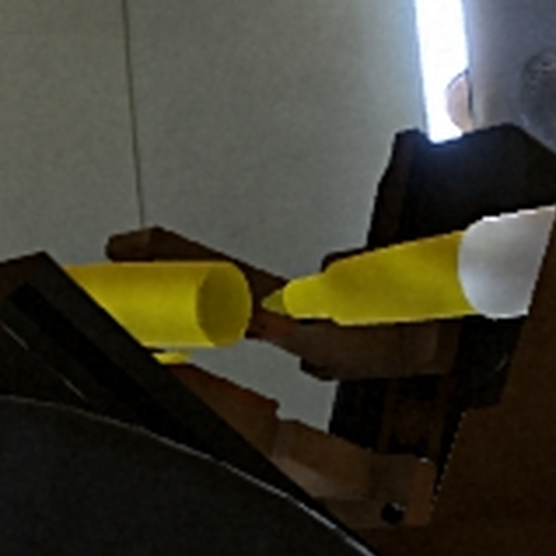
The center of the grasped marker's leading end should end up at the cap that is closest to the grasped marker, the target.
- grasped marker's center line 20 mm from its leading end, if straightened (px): (384, 302)
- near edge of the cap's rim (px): (198, 304)
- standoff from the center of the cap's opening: 15.3 mm
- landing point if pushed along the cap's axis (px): (183, 304)
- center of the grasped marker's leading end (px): (263, 304)
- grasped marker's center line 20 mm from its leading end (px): (378, 287)
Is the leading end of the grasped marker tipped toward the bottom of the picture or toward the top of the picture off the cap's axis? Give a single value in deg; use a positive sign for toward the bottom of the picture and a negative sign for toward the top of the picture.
+6
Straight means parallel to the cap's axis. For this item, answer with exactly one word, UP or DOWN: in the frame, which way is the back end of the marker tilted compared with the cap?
UP
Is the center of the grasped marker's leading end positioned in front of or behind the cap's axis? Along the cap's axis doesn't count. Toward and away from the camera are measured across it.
in front
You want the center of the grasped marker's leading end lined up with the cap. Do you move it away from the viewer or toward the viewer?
away
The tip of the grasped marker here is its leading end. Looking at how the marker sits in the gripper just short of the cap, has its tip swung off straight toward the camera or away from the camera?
Its tip has swung 3° away from the camera.
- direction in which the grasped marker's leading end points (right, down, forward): [-0.83, 0.23, 0.52]
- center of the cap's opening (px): (223, 304)
